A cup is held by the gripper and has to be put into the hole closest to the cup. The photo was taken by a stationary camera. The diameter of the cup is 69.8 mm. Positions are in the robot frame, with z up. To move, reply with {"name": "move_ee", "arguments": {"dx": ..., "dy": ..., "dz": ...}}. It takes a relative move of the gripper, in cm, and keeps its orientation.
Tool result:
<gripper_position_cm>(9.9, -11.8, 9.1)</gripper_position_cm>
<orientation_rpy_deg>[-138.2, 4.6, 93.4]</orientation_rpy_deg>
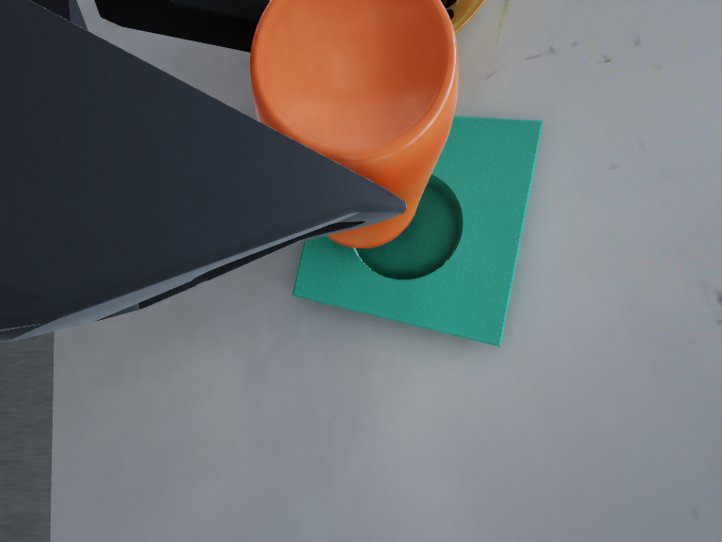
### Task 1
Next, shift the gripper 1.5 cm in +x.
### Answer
{"name": "move_ee", "arguments": {"dx": 1.5, "dy": 0.0, "dz": 0.0}}
